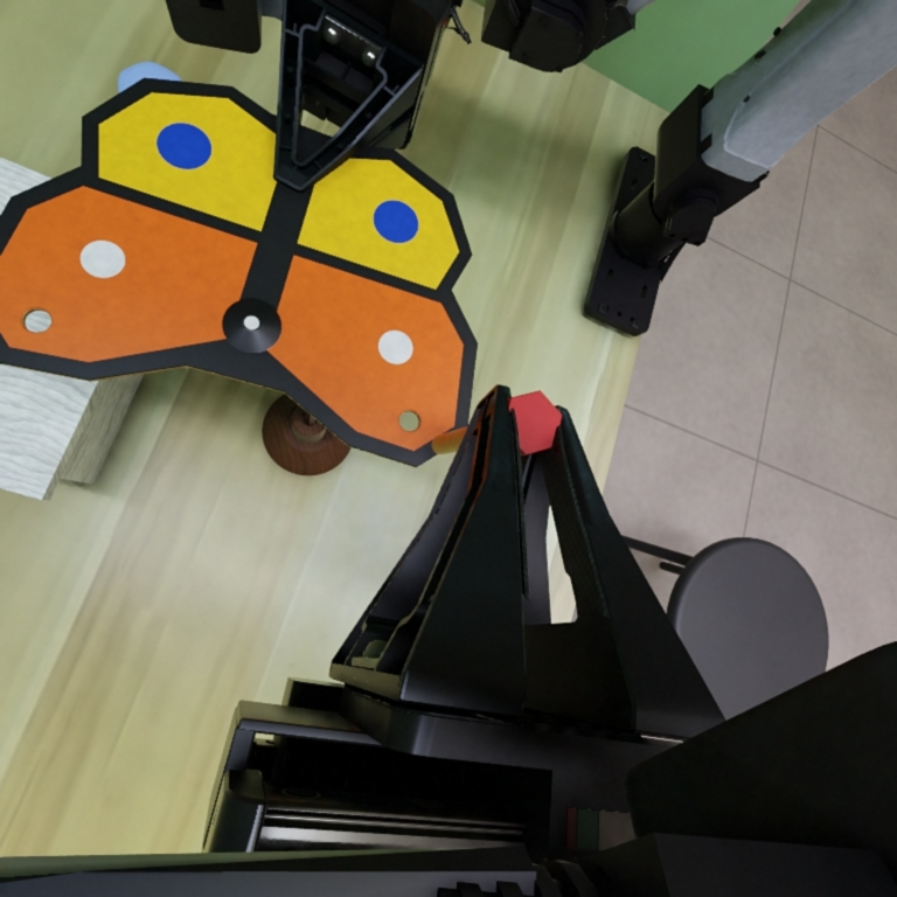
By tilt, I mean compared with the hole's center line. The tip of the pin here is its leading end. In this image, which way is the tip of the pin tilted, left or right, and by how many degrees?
Left, 3 degrees
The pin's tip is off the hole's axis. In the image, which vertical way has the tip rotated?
Up
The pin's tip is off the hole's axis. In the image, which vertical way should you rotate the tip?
Down
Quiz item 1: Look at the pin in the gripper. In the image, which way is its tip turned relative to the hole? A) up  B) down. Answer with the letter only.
A
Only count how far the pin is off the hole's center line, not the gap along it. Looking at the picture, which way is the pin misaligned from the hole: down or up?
Down
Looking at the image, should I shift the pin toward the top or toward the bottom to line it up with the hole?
Shift it toward the top of the image.
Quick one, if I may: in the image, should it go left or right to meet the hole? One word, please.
left
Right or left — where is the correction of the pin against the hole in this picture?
Left
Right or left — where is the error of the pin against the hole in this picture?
Right
